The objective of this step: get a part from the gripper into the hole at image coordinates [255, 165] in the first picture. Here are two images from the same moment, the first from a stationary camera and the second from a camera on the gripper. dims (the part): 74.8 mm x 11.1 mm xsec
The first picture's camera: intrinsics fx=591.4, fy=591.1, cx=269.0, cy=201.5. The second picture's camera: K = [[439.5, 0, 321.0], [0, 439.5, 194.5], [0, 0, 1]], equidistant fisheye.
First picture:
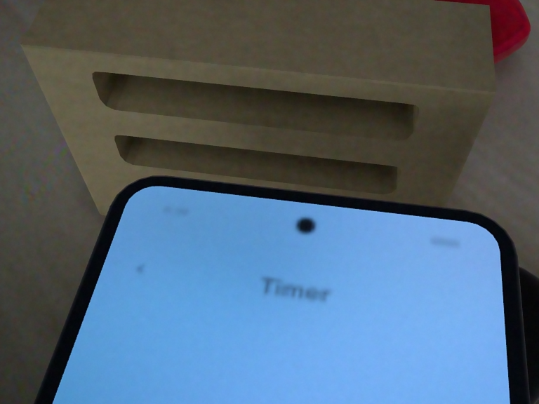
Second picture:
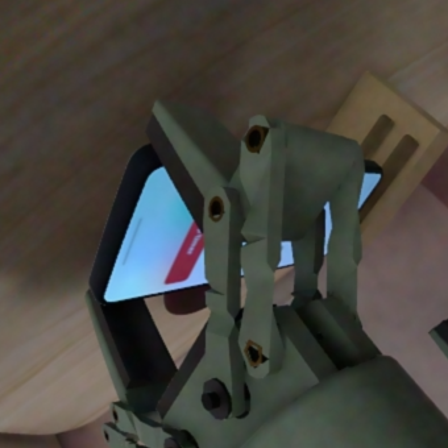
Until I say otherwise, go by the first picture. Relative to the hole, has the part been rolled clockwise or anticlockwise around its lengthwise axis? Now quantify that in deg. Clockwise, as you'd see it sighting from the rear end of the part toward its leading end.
1° anticlockwise
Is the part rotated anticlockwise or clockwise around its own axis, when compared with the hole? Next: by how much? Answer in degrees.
1° anticlockwise
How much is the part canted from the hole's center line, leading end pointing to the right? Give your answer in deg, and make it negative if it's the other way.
1
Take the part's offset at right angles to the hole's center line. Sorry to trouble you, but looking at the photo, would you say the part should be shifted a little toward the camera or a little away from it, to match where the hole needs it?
away
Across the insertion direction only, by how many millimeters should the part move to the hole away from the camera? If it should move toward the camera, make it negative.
+33 mm
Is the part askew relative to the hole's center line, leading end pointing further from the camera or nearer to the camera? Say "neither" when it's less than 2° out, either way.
neither
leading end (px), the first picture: (310, 203)
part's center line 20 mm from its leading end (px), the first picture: (296, 296)
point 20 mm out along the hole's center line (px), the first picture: (242, 228)
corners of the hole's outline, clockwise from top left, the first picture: (112, 134), (402, 167), (394, 195), (123, 163)
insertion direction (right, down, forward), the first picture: [0.15, -0.83, 0.54]
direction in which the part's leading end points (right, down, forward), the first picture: [0.16, -0.81, 0.56]
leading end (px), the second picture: (350, 211)
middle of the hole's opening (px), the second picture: (358, 161)
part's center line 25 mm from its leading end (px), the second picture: (327, 213)
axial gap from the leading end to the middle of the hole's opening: 31 mm
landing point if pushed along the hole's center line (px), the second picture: (374, 209)
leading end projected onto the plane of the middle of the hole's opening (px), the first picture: (326, 90)
